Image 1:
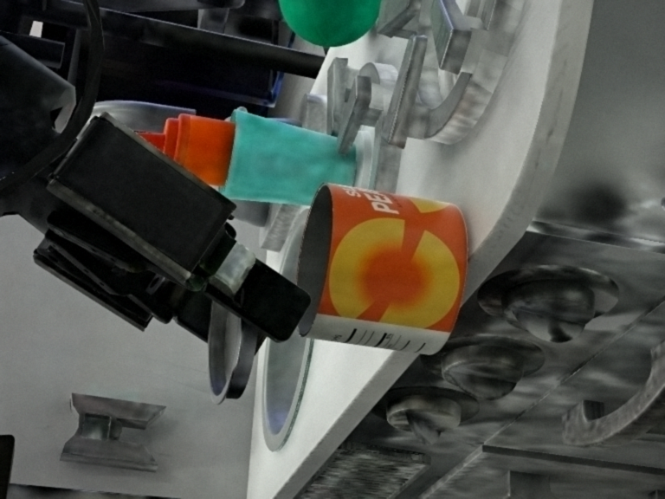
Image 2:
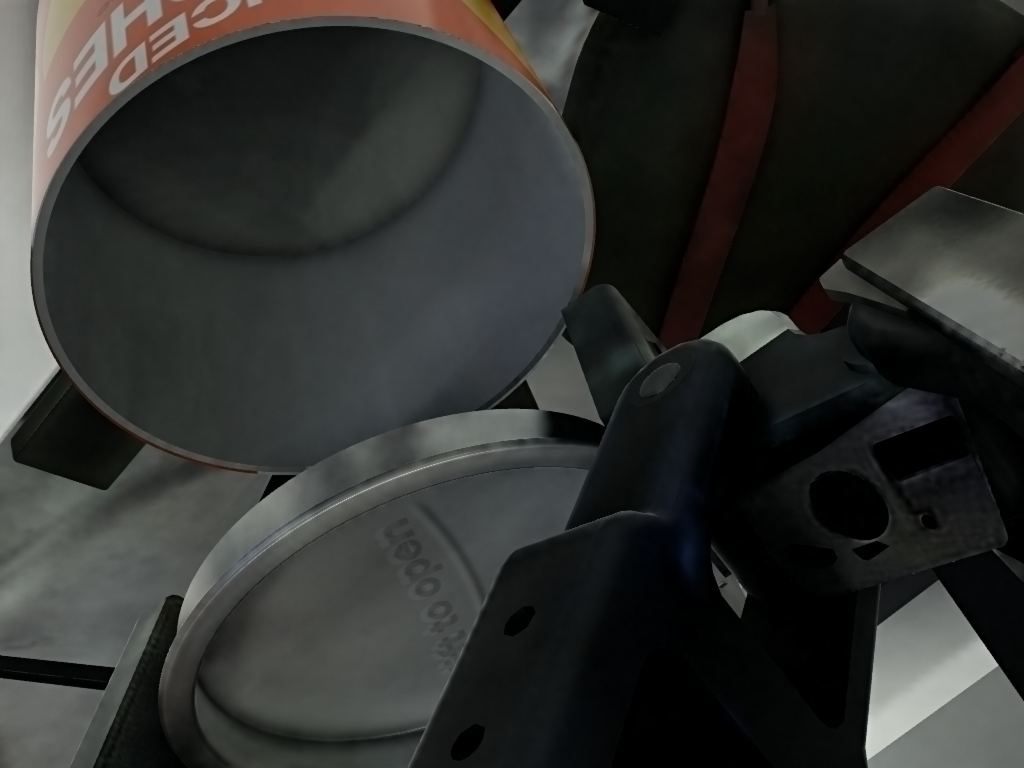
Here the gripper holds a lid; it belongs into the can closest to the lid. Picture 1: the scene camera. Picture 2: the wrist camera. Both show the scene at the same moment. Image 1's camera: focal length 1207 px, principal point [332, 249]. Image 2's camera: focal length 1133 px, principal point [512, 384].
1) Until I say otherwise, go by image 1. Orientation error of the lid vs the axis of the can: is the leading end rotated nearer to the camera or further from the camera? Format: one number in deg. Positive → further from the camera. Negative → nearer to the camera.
+4
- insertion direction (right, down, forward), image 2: [-0.27, -0.66, 0.70]
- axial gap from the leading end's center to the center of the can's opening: 24.0 mm
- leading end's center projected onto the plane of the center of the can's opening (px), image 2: [394, 452]
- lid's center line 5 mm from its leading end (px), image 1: [230, 323]
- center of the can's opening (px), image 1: [314, 259]
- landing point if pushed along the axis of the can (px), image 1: [300, 333]
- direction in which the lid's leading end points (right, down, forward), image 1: [0.96, 0.11, 0.27]
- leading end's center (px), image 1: [242, 325]
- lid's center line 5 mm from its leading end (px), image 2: [447, 626]
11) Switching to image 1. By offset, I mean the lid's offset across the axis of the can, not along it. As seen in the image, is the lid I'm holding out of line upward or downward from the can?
downward
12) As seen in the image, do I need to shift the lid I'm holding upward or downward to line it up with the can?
upward
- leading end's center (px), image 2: [435, 593]
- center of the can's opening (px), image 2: [331, 278]
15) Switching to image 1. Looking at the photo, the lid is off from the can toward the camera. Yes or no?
No
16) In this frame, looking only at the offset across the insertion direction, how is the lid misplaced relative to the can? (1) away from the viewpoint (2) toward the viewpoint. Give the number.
1
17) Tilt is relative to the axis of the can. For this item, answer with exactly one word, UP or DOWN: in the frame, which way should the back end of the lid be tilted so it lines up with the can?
UP
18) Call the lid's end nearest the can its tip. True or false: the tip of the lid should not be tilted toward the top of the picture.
True
